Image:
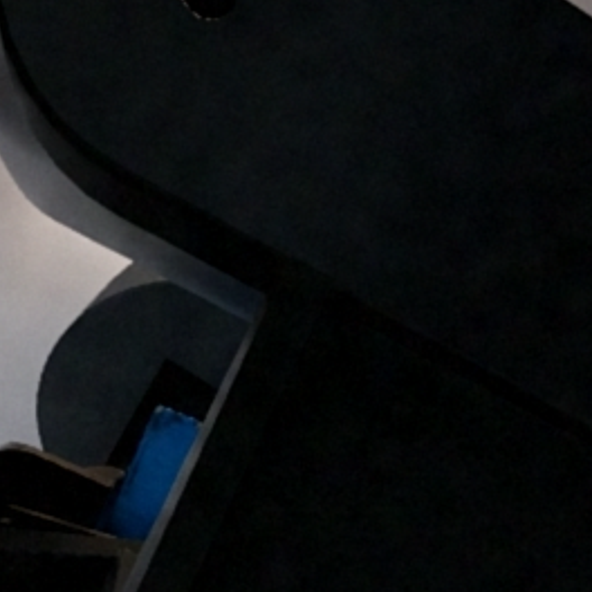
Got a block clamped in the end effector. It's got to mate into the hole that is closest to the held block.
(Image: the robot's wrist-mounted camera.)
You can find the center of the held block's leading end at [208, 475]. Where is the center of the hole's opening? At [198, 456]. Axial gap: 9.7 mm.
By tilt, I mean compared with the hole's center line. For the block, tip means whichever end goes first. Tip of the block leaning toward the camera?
Yes

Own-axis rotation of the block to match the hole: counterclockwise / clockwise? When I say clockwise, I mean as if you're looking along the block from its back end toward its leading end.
clockwise

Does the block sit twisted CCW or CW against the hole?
It sits twisted 6° CCW.

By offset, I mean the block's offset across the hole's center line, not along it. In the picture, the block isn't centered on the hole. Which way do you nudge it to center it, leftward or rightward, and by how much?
Leftward, 5.4 mm

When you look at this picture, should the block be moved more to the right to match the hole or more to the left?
left

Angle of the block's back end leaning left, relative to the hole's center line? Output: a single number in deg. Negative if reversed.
1

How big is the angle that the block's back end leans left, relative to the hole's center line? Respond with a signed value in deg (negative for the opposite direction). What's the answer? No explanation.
1

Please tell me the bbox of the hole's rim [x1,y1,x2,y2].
[103, 357, 305, 534]

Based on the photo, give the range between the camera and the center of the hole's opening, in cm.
19.2 cm

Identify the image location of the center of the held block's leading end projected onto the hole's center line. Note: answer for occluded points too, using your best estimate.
[192, 472]

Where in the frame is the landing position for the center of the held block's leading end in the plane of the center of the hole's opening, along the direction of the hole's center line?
[213, 458]
